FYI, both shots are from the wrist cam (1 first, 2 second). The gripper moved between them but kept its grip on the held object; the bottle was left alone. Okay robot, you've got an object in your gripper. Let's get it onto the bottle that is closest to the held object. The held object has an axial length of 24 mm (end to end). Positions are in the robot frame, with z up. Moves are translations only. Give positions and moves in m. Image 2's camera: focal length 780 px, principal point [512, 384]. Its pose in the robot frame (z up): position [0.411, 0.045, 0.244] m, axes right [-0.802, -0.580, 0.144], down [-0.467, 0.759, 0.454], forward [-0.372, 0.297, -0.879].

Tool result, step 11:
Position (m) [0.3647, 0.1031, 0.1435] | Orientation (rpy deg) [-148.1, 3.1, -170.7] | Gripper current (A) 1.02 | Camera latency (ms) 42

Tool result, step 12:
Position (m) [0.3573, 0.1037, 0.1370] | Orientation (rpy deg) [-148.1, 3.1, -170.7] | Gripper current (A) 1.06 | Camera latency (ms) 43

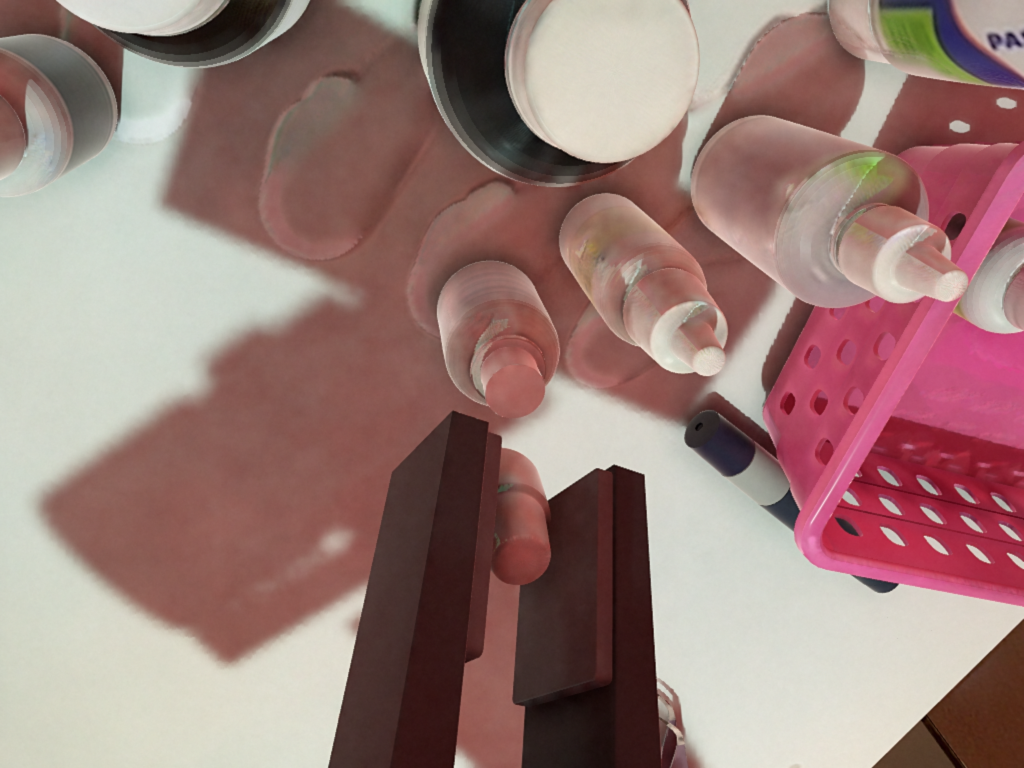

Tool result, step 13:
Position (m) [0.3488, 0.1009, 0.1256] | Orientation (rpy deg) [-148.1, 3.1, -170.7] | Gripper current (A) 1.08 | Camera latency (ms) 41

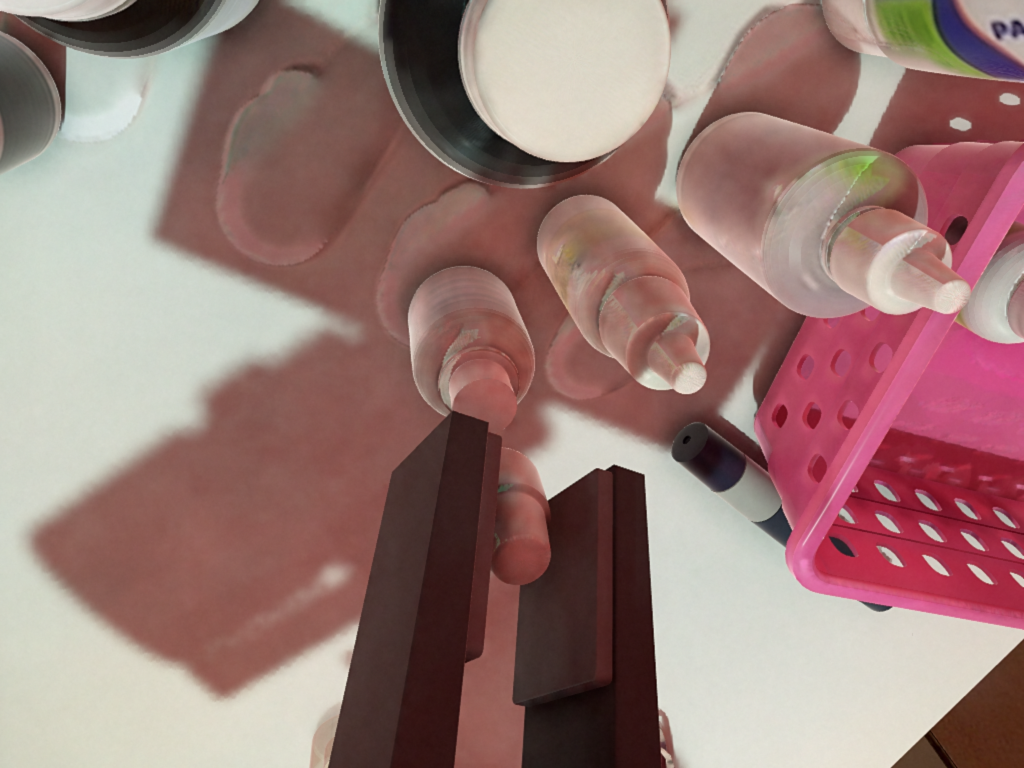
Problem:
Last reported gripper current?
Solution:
1.08 A
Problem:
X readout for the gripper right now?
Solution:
0.3488 m
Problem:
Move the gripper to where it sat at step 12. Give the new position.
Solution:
[0.3573, 0.1037, 0.1370]
